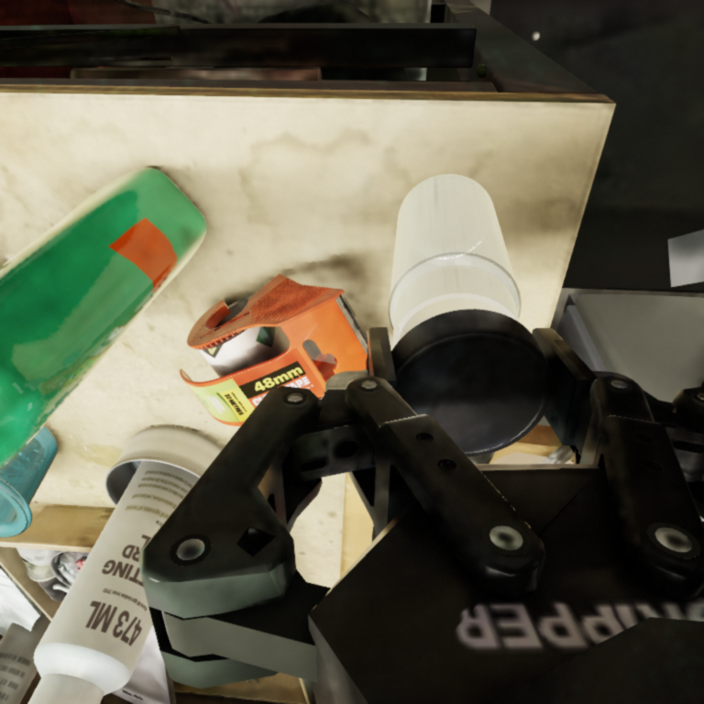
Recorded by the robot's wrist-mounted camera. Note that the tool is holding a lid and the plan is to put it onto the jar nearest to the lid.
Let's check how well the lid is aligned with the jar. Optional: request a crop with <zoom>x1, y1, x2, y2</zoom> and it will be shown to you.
<zoom>320, 250, 550, 480</zoom>
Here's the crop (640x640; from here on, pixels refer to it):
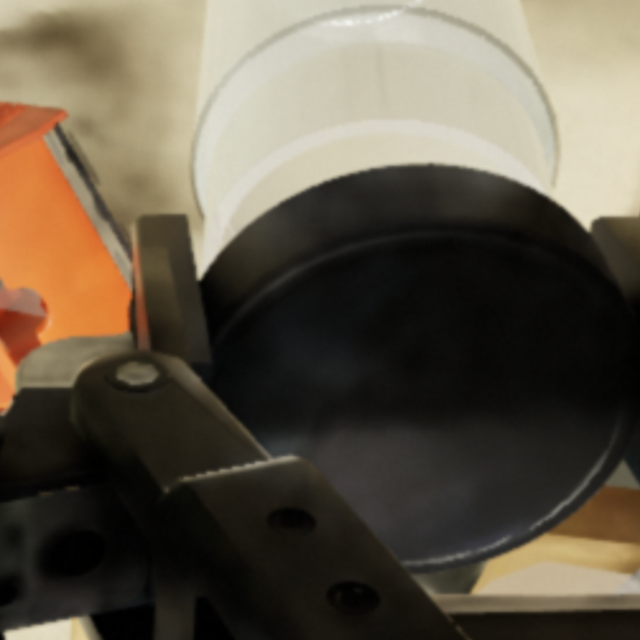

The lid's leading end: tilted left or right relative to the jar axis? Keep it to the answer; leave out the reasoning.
left

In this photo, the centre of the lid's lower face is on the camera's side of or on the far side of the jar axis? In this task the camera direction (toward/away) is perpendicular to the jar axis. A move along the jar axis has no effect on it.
far side

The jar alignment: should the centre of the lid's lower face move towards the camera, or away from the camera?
towards

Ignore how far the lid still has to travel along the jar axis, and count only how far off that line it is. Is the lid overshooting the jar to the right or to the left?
right

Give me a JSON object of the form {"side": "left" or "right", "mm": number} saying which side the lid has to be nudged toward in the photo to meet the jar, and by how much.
{"side": "left", "mm": 1}

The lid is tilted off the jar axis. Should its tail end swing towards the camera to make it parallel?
no

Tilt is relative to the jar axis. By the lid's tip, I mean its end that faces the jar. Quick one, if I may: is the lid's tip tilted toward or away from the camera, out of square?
Away

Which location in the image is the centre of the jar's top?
(380, 272)

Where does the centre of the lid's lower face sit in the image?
(395, 351)

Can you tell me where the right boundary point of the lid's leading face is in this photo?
(618, 319)

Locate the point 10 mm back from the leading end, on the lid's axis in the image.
(410, 406)

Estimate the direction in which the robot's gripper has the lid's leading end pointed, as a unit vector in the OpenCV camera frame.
[0.01, -0.57, 0.82]

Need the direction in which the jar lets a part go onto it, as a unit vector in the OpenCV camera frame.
[0.11, -0.61, 0.79]

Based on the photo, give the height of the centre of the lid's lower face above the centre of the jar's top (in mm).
3 mm

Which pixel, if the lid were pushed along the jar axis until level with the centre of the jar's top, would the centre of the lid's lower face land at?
(393, 333)

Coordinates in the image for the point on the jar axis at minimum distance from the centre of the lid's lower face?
(381, 289)
